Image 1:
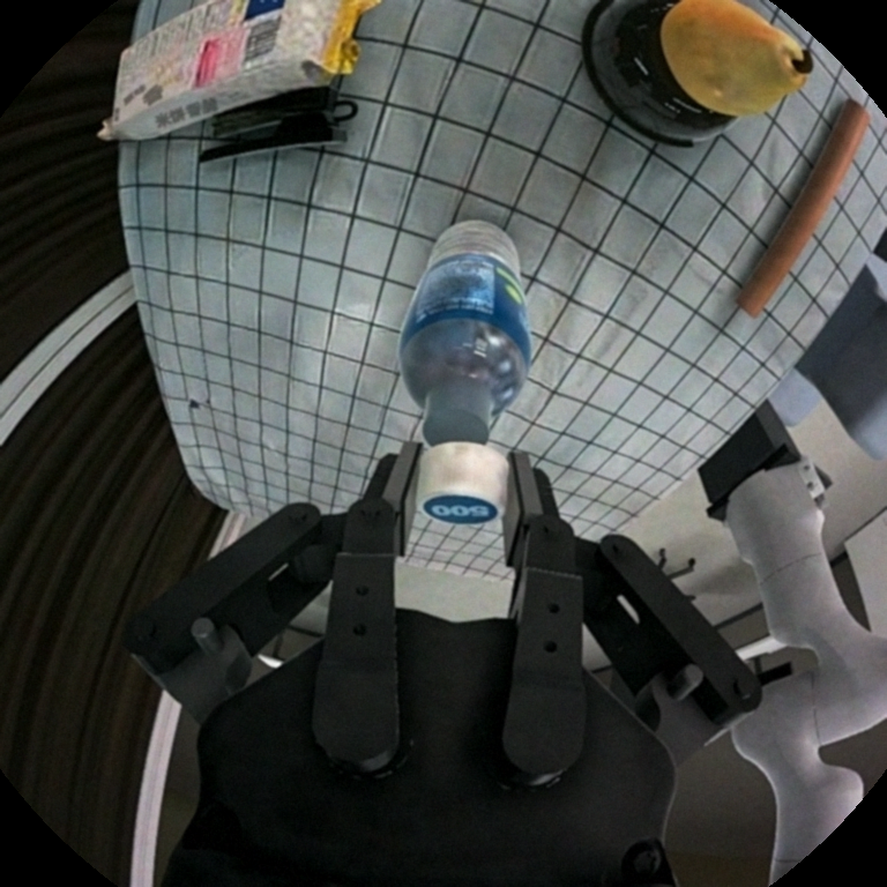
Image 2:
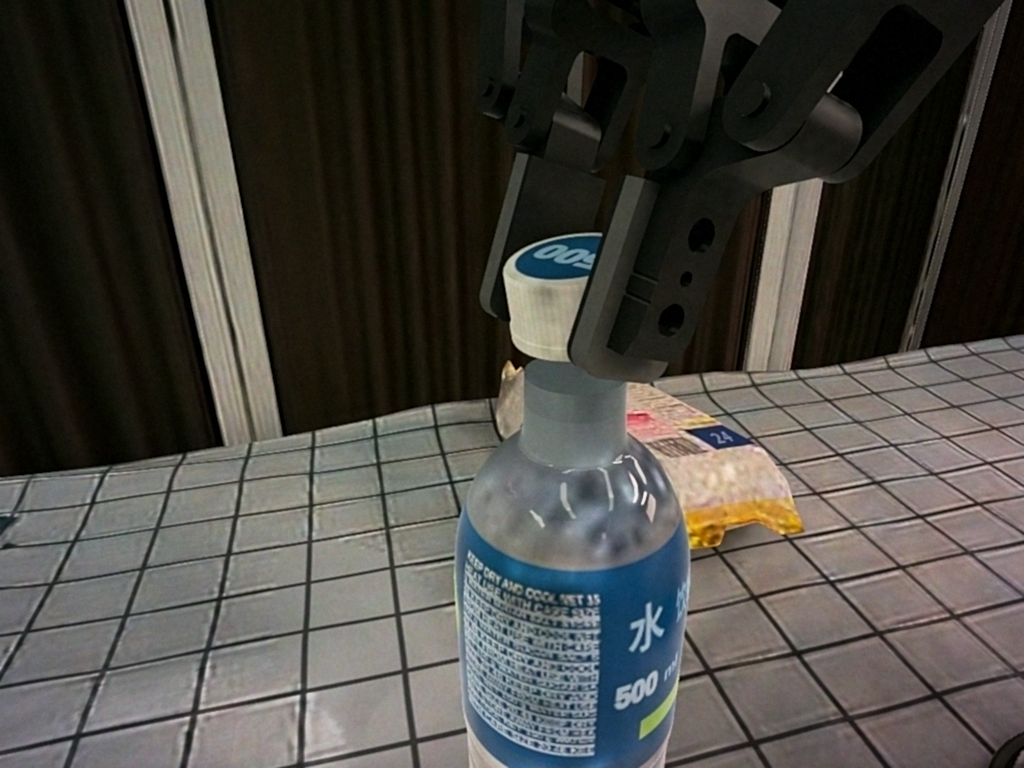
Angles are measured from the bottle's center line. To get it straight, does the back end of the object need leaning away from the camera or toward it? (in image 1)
Toward the camera
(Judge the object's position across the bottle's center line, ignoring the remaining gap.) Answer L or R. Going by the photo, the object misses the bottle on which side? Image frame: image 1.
R
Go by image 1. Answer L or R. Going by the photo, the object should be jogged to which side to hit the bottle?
L
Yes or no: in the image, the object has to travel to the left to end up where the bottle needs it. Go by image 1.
Yes
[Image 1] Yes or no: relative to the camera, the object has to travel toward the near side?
Yes
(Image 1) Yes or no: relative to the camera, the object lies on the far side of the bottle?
Yes
